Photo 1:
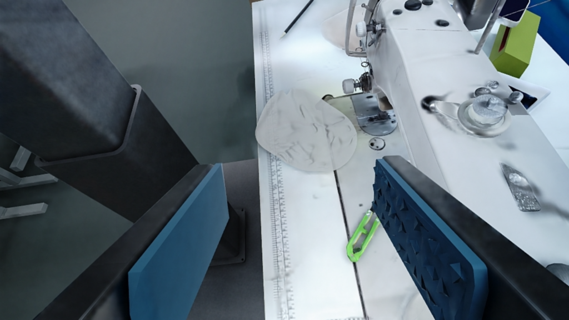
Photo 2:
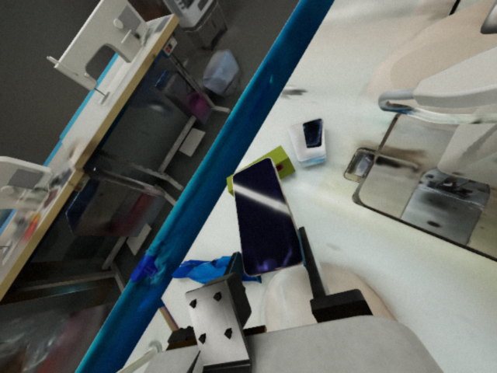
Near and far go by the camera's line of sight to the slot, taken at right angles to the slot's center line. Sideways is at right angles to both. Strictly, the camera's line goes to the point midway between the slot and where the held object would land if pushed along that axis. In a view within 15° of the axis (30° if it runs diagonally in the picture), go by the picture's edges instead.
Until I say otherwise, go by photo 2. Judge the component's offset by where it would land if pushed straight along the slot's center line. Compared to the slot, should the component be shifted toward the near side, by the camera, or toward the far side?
Toward the far side, 35.5 mm.

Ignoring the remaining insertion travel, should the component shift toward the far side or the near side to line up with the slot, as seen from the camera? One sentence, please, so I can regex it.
It should shift toward the far side.

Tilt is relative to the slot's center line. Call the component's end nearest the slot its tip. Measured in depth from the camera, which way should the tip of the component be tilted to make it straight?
Away from the camera

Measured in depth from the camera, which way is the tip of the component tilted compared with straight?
Toward the camera

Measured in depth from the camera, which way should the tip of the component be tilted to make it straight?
Away from the camera

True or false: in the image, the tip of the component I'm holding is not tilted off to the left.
True

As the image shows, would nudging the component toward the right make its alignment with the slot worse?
No

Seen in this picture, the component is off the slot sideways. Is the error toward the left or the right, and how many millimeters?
Toward the left, 12.7 mm

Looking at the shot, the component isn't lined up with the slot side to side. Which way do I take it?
Right
